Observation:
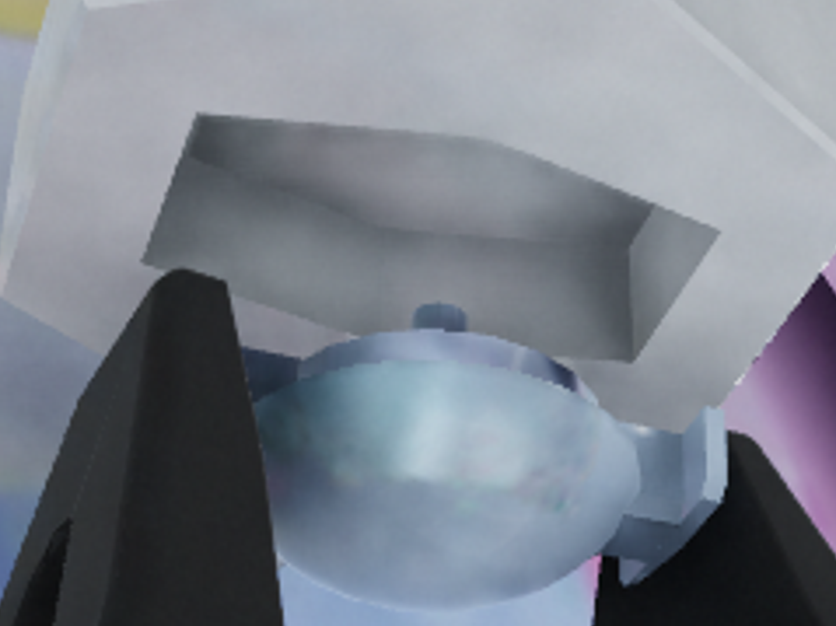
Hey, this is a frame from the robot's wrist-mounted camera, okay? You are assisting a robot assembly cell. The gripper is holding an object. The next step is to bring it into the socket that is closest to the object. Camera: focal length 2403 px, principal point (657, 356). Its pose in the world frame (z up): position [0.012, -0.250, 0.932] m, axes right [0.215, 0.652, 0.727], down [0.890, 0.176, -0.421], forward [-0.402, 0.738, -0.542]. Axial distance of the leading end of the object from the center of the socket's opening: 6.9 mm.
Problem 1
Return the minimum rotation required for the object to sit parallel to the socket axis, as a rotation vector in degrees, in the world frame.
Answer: [-1, -3, -1]

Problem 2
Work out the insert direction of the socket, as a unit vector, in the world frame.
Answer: [-0.97, 0.26, 0.00]

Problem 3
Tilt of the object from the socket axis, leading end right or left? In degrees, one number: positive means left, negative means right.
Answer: -1

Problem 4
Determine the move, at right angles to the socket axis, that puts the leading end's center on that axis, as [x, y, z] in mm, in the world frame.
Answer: [0.2, 0.6, -1.6]

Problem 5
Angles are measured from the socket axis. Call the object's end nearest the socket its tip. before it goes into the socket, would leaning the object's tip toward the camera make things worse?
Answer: yes

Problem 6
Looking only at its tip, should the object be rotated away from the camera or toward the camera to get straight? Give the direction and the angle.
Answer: Away from the camera, 3°

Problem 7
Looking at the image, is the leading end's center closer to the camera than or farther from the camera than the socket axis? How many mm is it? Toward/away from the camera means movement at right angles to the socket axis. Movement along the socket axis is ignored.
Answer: closer, 2 mm

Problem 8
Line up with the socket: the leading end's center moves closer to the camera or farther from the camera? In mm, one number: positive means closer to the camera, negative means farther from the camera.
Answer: -2

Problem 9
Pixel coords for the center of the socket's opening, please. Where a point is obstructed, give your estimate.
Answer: (430, 247)

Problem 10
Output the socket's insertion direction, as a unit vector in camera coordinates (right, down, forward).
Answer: [-0.04, -0.81, 0.58]

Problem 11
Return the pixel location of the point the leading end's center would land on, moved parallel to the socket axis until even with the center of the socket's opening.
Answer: (440, 231)
